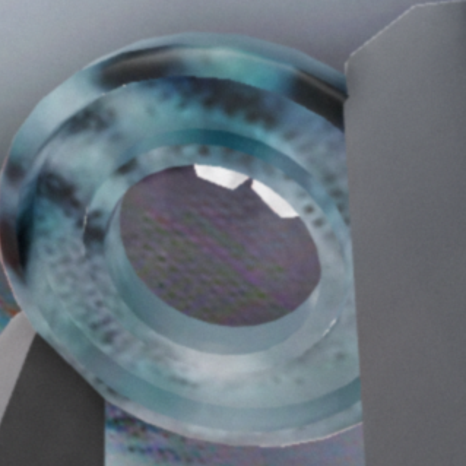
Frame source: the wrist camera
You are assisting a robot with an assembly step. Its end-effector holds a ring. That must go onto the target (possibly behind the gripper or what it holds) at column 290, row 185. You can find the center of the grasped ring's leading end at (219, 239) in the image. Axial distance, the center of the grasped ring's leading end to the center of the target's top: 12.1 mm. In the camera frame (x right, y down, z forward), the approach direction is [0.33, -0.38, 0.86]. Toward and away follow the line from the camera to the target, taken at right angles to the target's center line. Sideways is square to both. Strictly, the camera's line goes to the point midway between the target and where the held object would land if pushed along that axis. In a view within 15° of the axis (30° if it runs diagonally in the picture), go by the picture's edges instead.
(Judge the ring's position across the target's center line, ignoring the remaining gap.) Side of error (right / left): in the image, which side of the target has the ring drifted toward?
Left

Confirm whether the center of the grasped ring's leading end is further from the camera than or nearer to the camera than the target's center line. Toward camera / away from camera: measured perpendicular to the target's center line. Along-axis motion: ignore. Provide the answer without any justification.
Further

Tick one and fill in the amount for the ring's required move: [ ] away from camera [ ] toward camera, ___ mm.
Toward camera, 3.2 mm

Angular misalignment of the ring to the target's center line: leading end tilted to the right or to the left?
Left

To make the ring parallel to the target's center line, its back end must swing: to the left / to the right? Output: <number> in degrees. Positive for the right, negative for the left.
-4

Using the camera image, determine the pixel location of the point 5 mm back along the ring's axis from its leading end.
(208, 264)

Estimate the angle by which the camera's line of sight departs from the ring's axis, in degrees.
35 deg

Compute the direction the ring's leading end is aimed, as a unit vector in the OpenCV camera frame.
[0.27, -0.40, 0.87]

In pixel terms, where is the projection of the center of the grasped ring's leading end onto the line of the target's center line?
(265, 236)

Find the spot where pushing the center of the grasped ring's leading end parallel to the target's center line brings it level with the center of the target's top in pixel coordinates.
(248, 189)
